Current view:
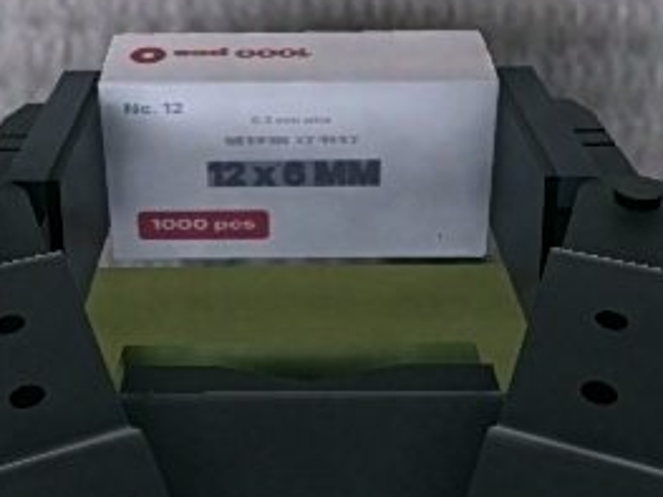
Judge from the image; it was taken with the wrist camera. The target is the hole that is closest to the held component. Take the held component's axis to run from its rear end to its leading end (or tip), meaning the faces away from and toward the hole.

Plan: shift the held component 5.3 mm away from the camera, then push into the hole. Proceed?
Not yet. Swing the held component's rear end 15° away from the camera, pivoting on its leading end. Then make that move, and push it straight in.
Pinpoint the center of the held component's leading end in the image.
[298, 226]
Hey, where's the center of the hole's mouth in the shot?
[299, 375]
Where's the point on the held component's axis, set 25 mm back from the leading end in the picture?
[297, 85]
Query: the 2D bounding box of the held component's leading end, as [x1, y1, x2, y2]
[112, 195, 486, 261]
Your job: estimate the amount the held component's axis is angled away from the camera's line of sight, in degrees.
52°
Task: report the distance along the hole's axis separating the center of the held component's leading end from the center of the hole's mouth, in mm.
27.3 mm
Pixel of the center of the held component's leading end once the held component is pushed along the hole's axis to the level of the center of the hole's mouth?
[300, 394]
